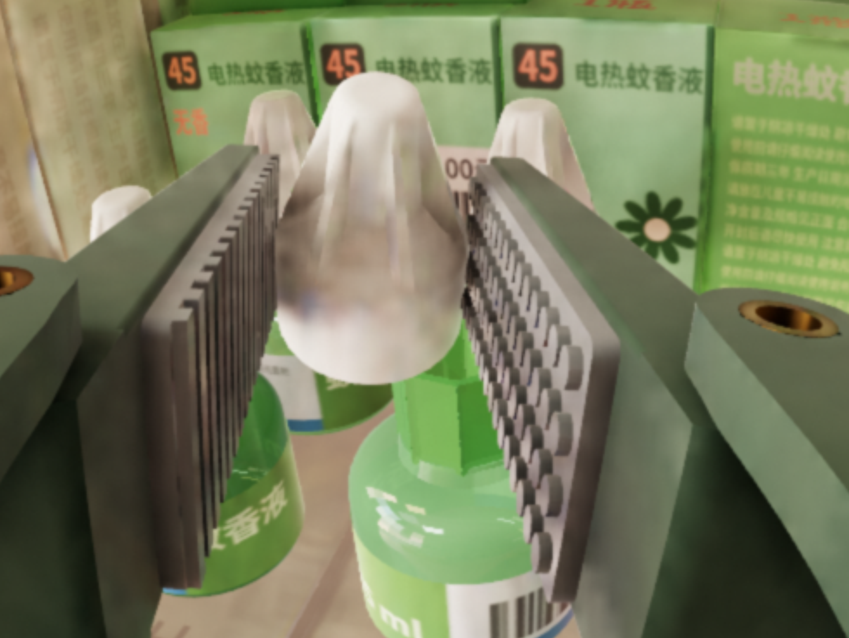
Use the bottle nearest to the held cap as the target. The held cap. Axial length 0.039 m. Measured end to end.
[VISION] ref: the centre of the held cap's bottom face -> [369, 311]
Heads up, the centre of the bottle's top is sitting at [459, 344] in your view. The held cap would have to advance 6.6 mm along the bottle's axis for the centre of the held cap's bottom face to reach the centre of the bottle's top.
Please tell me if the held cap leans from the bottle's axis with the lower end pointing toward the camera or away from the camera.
Away
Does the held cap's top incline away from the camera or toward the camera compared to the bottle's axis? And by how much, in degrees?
20° toward
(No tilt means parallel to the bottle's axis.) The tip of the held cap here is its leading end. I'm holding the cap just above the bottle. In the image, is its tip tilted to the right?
No
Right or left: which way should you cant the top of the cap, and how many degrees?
Left, 7 degrees
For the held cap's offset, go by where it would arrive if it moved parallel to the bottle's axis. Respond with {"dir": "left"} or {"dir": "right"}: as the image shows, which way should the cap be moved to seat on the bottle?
{"dir": "right"}
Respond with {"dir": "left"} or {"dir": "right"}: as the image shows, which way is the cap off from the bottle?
{"dir": "left"}
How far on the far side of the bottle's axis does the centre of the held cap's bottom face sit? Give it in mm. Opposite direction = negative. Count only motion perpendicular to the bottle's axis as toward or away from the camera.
1
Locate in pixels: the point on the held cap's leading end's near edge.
[369, 386]
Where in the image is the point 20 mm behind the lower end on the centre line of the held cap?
[373, 211]
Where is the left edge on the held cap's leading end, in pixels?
[277, 313]
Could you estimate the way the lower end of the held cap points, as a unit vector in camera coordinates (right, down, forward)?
[-0.03, 0.60, 0.80]
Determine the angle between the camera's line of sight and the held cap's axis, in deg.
41
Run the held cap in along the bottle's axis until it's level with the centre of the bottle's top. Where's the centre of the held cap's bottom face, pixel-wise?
[374, 349]
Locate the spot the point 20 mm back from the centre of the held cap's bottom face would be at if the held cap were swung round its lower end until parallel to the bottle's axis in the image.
[353, 184]
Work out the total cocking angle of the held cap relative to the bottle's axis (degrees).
21
